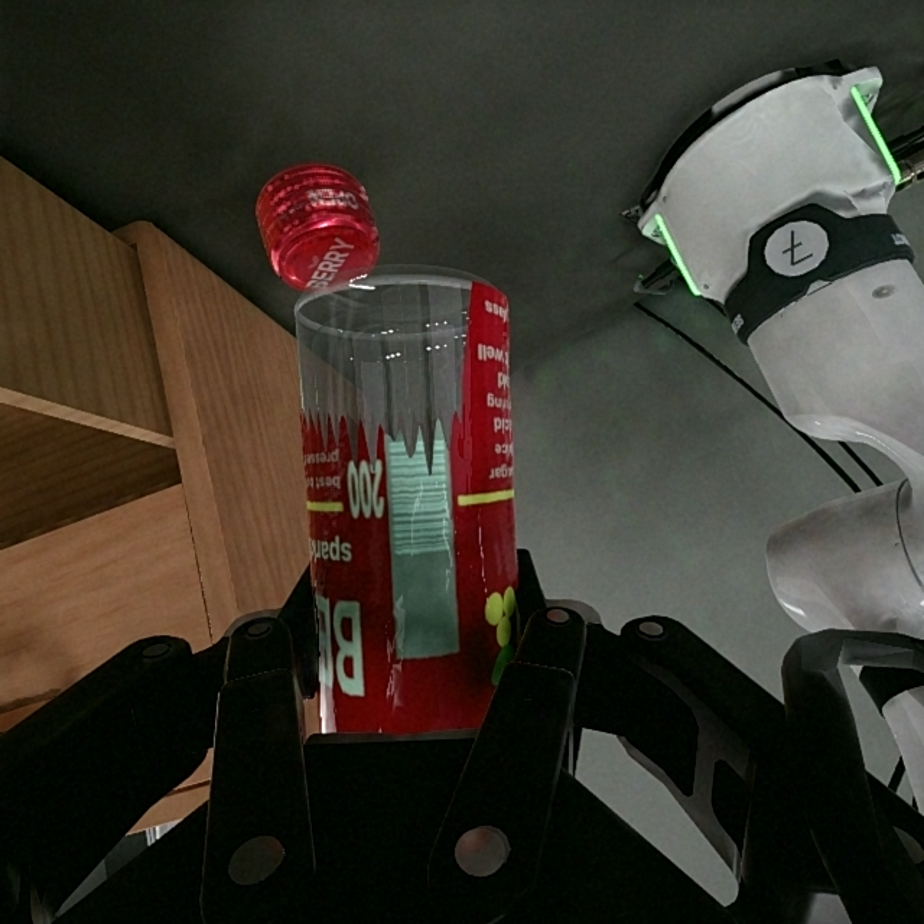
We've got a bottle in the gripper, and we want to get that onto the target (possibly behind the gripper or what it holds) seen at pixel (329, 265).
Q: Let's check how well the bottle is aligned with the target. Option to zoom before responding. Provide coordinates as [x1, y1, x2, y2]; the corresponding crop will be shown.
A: [140, 80, 710, 650]
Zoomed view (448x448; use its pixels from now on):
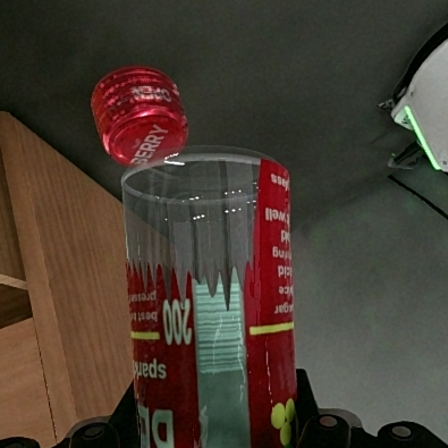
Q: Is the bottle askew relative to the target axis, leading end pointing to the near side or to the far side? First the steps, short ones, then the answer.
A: If it were straight, the bottle would be seen about 59° from end-on
It's seen about 73° from end-on
Its rear end leans 73 - 59 = 14° to the far side, so its leading end points to the near side
Final answer: Near side
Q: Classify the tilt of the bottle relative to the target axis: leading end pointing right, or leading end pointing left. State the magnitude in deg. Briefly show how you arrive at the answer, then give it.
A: Leading end at (205, 170)
50 mm back along its center line: (213, 322)
If it were straight, that would be at (250, 312)
The difference has a component of 38.3 px left
At about 3.17 px/mm, that's 38.3 / 3.17 = 12.1 mm
Its rear end leans asin(12.1 / 50) = 14° that way, so its leading end points right
Final answer: Right, 14°
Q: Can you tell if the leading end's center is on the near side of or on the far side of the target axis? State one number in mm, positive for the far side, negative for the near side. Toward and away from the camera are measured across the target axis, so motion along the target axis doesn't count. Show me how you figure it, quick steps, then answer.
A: Leading end at (205, 170), target at (149, 146)
Gap along the axis ≈ 10.1 mm
Pushed straight on, it lands at (197, 144)
Its miss has a component of 10.5 px to the far side
Scale that way ≈ 1.87 px/mm
Offset = 10.5 / 1.87 = 5.6 mm
Final answer: 5.6
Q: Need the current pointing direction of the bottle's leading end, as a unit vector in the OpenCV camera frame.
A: [-0.05, -1.00, 0.00]
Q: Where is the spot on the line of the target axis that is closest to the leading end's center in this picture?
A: (157, 173)
